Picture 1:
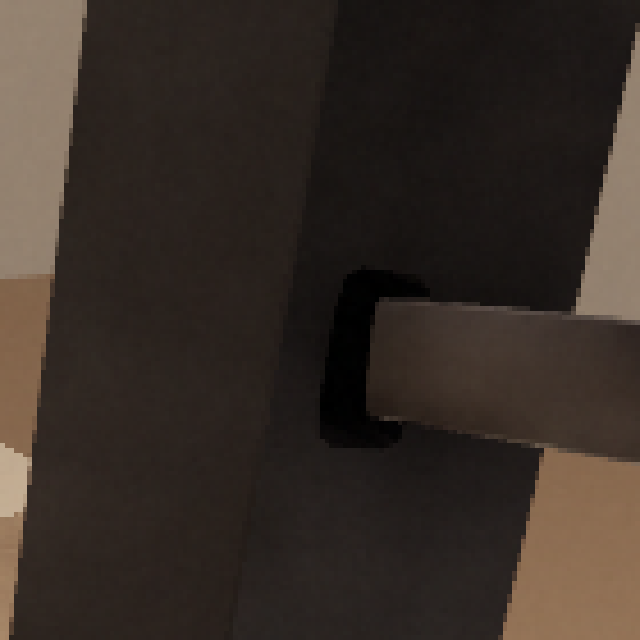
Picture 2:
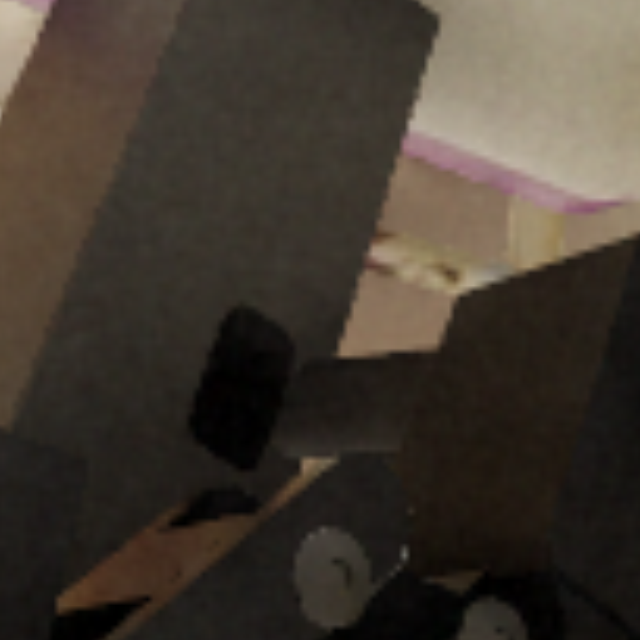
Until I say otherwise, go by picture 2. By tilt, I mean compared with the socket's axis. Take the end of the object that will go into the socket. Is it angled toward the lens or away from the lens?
Away from the lens

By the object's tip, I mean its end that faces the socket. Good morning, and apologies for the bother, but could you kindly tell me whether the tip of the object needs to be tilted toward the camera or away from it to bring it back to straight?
Toward

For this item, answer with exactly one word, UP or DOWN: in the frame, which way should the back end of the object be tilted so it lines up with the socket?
UP

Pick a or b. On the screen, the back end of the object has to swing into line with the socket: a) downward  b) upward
b

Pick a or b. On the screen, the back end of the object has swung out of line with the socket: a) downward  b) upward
a

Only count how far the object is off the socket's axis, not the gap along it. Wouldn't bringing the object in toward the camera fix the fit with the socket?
Yes

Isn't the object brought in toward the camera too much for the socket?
No

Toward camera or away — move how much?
1.6 mm toward the camera.

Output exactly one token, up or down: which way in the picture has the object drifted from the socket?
down

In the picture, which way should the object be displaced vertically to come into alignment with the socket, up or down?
Up
